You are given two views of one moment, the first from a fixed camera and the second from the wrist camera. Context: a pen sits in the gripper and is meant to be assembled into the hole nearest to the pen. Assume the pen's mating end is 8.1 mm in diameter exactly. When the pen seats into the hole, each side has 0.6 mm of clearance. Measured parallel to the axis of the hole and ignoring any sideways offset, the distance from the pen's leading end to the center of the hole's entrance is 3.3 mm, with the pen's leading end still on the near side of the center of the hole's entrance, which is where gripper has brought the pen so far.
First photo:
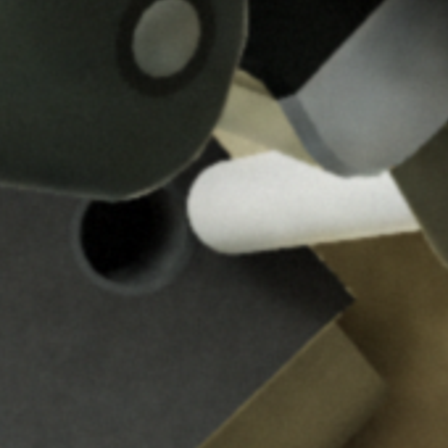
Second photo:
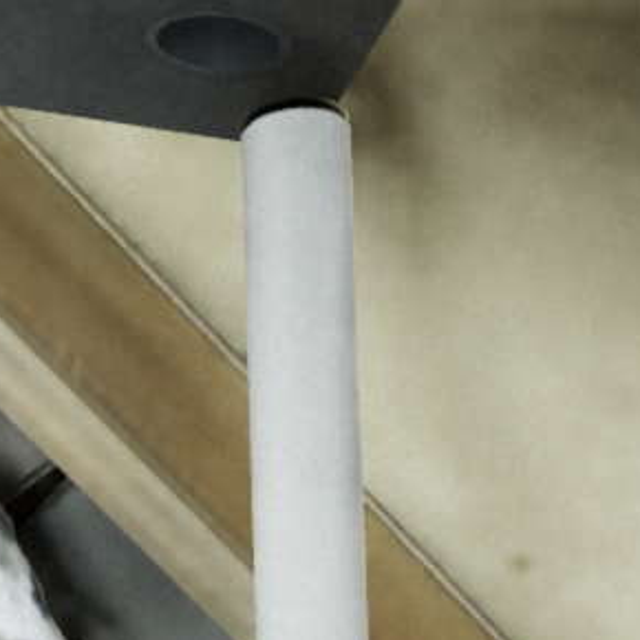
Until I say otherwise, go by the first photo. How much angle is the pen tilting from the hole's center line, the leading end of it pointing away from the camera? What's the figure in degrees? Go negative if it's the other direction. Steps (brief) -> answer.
Leading end at (226, 208)
30 mm back along its center line: (370, 183)
If it were straight, that would be at (337, 238)
The difference has a component of 17.4 px further from the camera
At about 12.27 px/mm, that's 17.4 / 12.27 = 1.4 mm
Its back end leans asin(1.4 / 30) = 3° that way, so its leading end points nearer to the camera
Answer: -3
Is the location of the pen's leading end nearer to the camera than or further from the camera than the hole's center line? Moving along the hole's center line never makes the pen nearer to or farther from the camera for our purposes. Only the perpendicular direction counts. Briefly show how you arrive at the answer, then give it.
The first photo: leading end at (226, 208), hole at (134, 232)
The second photo: leading end at (294, 115), hole at (218, 43)
Let g be the gap along the axis, d the offset away from the first photo's camera, and s the offset downward in the first photo
s ≈ -4.4 mm
In the first photo it looks 6.7 mm out along the axis: 0.26 g + 0.96 d + 0.04 s = 6.7
In the second photo it looks 4.6 mm out along the axis: 0.92 g + 0.36 d + 0.16 s = 4.6
Solving: g = 3.3 mm, d = 6.3 mm
Answer: Further
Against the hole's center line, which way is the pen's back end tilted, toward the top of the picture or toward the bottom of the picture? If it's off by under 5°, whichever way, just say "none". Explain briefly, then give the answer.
Leading end at (226, 208)
30 mm back along its center line: (370, 183)
If it were straight, that would be at (337, 238)
The difference has a component of 62.5 px toward the top of the picture
At about 12.89 px/mm, that's 62.5 / 12.89 = 4.8 mm
Its back end leans asin(4.8 / 30) = 9° that way, so its leading end points toward the bottom of the picture
Answer: Up
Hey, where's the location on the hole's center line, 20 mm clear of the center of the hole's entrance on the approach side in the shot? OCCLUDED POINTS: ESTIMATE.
(196, 253)
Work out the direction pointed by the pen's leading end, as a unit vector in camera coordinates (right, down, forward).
[-0.56, 0.08, 0.82]
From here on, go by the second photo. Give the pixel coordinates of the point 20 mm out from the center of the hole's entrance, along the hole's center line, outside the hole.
(180, 302)
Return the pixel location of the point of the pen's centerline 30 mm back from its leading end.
(307, 501)
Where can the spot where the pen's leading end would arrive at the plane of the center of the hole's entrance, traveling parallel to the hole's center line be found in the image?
(300, 73)
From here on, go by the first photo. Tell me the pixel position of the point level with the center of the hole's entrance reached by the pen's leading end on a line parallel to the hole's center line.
(215, 205)
